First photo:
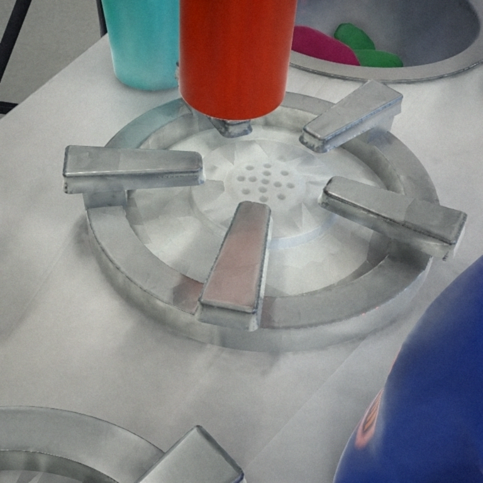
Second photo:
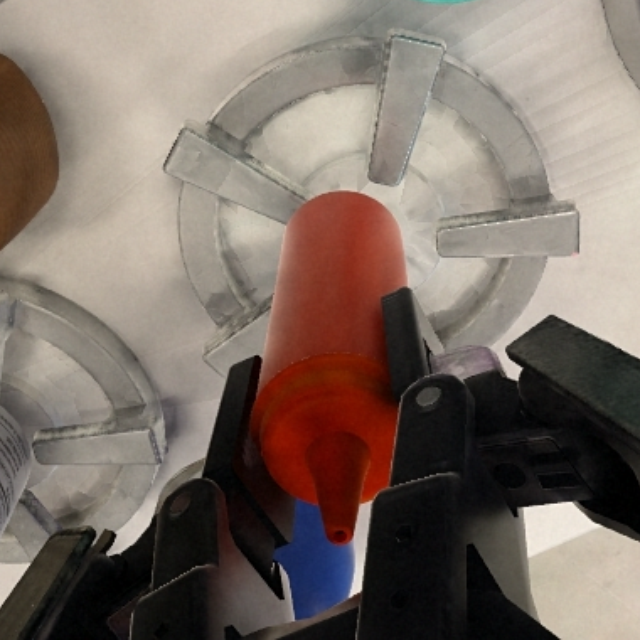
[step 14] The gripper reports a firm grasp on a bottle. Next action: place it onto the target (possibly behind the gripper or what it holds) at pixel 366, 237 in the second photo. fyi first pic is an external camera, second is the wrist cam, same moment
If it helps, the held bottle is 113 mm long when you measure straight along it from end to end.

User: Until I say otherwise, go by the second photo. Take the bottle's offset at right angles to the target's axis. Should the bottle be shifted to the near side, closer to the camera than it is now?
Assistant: No

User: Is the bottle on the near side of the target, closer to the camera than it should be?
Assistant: Yes

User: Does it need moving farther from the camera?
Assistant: Yes.

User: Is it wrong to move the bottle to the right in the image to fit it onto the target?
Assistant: No

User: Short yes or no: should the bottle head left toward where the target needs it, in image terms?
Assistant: No

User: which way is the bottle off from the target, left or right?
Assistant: left

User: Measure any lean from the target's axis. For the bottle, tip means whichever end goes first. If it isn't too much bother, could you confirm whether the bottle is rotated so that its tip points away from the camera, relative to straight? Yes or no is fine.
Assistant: No

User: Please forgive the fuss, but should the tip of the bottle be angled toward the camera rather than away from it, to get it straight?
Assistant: No

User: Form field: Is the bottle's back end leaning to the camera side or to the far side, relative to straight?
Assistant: The back end leans 2° to the far side.
